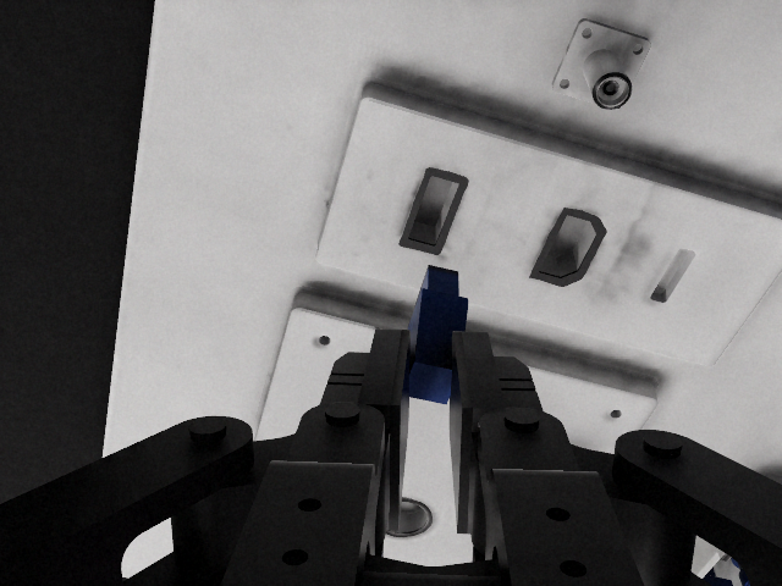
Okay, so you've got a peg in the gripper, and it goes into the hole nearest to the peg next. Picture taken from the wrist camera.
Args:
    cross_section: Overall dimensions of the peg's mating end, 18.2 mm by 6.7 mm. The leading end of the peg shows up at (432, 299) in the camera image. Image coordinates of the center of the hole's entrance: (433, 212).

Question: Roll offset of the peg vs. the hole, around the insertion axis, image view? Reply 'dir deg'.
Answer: ccw 3
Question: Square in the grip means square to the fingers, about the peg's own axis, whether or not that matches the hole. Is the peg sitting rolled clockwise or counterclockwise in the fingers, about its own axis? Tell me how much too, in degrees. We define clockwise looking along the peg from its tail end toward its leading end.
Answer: 14° clockwise
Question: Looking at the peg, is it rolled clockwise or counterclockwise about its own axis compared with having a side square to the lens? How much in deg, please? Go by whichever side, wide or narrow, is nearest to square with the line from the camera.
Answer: 14° clockwise
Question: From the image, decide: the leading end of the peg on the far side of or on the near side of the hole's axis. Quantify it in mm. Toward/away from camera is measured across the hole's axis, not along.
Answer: 3.0 mm to the far side
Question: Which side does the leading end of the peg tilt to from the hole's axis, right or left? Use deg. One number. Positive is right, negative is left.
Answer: 1
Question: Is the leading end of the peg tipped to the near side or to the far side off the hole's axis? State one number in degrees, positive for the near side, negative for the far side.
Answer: 3
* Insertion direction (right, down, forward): [0.04, -0.59, 0.81]
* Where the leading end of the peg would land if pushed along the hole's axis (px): (432, 222)
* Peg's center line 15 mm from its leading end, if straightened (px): (432, 343)
